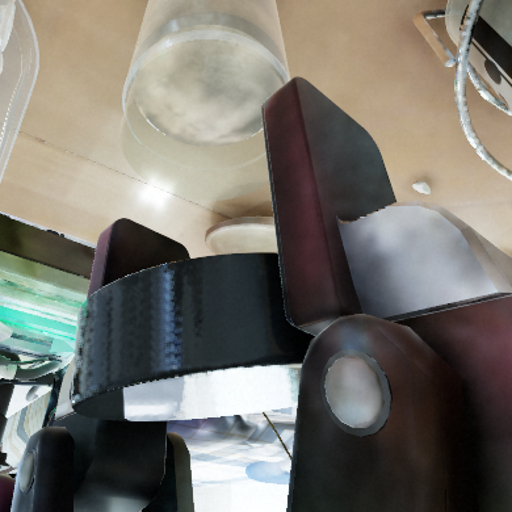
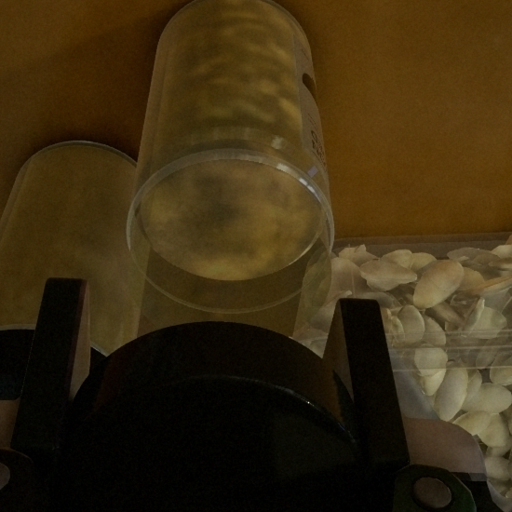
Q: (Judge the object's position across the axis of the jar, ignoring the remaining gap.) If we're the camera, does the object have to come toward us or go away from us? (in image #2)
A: away from us

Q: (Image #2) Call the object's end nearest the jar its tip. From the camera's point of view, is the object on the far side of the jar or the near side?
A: The near side

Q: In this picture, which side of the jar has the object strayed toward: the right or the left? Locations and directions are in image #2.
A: It has strayed toward the left.

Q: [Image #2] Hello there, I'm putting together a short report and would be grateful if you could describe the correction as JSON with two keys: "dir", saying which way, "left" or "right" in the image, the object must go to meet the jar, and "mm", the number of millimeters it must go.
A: {"dir": "right", "mm": 1.7}

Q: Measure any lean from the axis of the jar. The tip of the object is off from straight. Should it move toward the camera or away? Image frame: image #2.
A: toward
